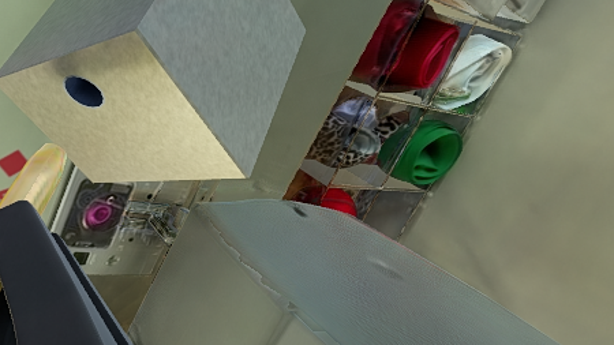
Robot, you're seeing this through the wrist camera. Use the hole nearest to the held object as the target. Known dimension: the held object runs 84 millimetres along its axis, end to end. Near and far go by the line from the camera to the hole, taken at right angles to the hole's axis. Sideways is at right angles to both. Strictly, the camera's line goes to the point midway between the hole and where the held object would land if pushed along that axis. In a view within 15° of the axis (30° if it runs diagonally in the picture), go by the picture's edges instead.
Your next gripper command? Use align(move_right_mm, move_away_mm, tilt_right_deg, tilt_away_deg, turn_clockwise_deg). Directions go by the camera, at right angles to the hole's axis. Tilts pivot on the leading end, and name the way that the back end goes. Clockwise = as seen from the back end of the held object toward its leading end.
align(-2.0, -4.3, -1, 3, 0)
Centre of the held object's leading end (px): [57, 148]
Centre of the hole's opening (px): [83, 92]
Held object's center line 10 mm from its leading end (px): [37, 181]
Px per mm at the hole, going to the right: 4.1
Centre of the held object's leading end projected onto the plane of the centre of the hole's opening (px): [85, 104]
